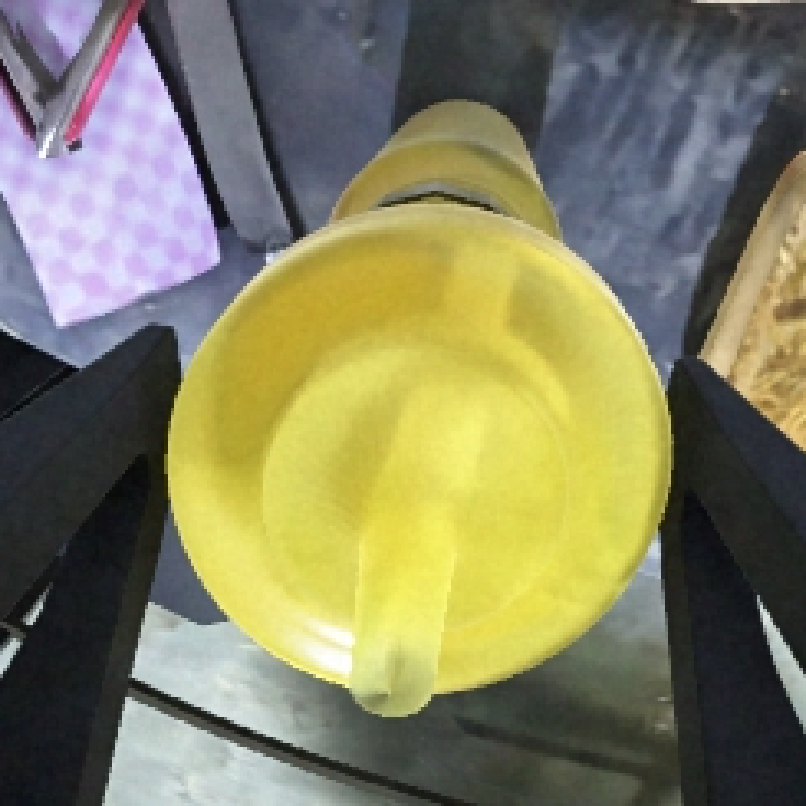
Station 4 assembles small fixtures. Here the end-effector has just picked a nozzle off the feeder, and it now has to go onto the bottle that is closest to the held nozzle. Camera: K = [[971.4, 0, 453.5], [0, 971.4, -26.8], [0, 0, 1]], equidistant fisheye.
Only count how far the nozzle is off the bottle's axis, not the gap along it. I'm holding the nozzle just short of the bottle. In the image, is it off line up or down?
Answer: up
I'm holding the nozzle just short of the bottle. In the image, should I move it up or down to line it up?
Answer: down
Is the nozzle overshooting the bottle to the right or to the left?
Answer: right
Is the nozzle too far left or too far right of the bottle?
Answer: right
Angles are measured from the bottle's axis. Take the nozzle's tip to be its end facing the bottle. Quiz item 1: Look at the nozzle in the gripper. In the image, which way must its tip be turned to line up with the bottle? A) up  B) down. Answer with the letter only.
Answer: A
